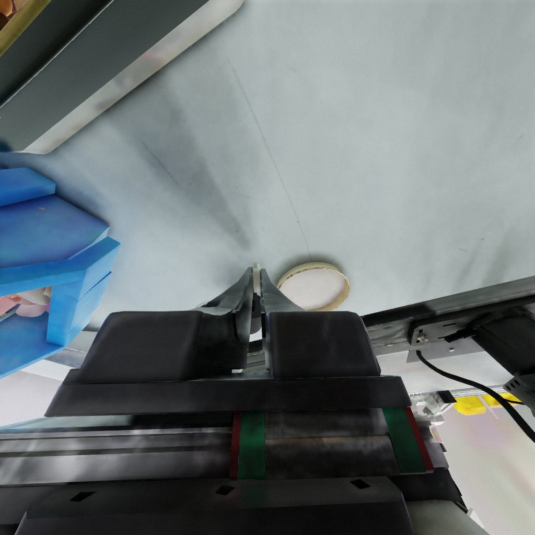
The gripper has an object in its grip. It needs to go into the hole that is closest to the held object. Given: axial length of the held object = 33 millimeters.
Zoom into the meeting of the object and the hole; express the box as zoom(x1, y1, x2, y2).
zoom(210, 220, 310, 320)
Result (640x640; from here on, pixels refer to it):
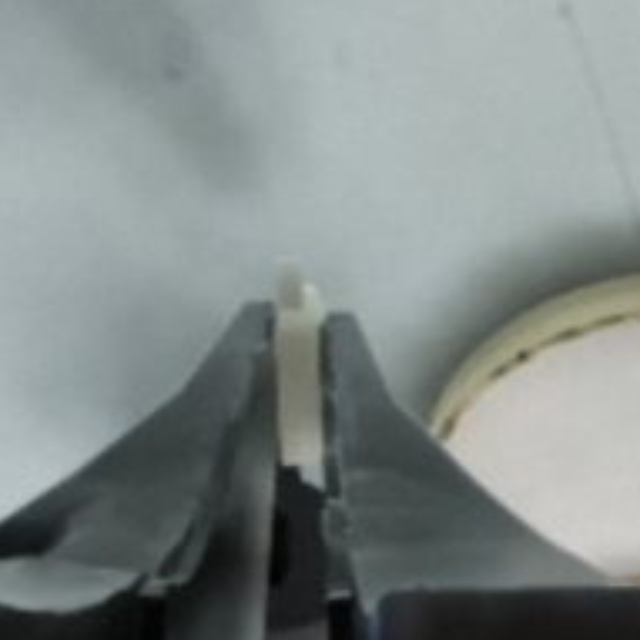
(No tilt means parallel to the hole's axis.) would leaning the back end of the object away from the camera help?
no
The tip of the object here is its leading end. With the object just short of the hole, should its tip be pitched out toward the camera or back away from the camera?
Back away from the camera
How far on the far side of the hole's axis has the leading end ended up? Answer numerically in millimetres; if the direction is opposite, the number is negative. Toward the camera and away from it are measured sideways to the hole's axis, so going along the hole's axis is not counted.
2.2
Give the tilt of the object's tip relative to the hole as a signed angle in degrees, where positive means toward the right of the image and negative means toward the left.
+9°
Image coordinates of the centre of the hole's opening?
(268, 546)
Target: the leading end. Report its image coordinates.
(301, 449)
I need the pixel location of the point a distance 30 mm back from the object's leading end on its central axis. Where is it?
(297, 279)
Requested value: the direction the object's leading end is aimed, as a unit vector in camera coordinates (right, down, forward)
[-0.01, 0.86, 0.51]
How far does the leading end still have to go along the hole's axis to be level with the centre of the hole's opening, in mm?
22.0 mm
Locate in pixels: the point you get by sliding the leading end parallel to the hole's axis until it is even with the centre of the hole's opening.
(285, 538)
